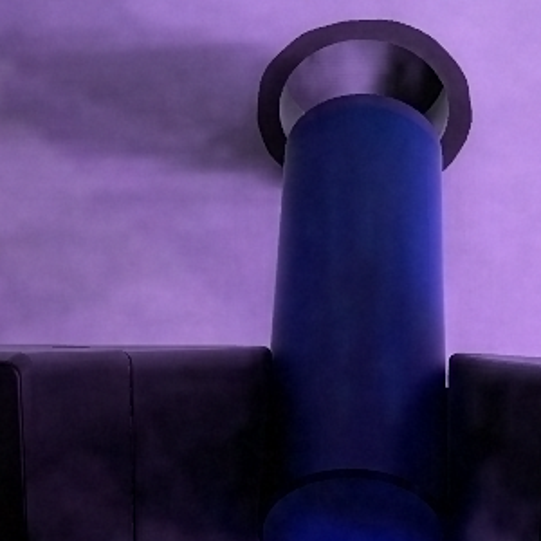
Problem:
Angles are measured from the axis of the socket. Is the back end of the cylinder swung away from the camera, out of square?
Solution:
Yes
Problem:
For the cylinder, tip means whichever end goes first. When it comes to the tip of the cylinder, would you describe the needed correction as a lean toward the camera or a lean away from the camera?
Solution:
Away
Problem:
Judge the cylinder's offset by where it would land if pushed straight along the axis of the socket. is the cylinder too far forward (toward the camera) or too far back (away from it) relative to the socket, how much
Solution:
too far back, 2.8 mm
